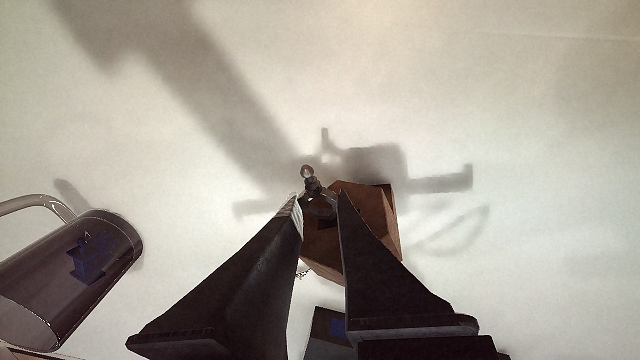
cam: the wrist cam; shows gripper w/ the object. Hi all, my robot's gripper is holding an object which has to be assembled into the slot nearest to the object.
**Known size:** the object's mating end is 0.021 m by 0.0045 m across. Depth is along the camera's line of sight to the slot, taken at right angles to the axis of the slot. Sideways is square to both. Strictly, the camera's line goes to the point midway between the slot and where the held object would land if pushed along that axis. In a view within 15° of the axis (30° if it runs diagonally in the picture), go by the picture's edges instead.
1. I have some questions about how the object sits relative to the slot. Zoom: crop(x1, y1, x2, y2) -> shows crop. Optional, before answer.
crop(250, 110, 400, 260)
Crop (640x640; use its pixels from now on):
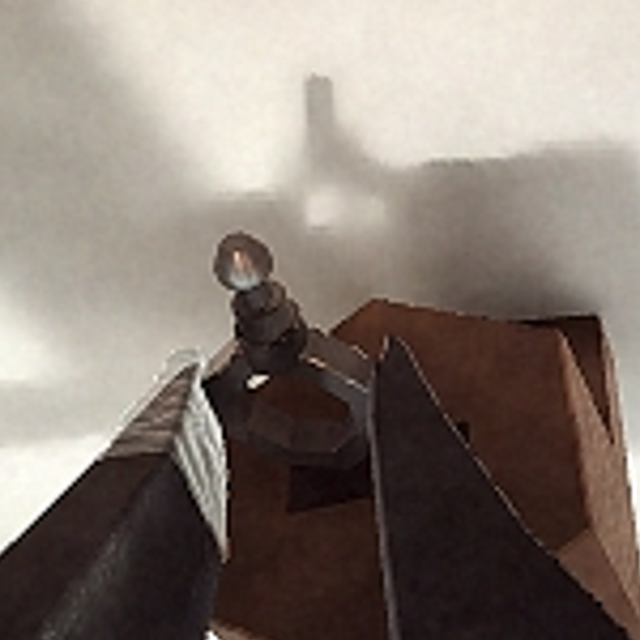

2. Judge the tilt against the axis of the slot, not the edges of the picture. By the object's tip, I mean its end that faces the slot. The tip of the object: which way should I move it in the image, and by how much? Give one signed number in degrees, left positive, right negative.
-9°

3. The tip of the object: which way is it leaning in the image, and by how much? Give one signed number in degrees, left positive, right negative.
9°

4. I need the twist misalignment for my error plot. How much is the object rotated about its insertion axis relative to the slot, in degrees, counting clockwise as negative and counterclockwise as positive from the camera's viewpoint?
-13°

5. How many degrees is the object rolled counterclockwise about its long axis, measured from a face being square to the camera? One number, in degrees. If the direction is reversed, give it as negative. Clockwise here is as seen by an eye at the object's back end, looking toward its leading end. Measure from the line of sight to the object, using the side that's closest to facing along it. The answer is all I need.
-32

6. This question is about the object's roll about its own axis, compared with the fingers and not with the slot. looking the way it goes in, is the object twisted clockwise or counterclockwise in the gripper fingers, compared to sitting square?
clockwise

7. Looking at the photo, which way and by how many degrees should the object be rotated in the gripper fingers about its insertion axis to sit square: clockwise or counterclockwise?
counterclockwise, 13°
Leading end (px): (321, 452)
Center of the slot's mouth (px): (376, 468)
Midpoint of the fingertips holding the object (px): (296, 376)
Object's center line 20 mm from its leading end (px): (277, 346)
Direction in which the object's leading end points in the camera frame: [0.26, 0.67, 0.70]
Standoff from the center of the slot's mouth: 7.3 mm
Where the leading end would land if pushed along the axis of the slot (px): (345, 483)
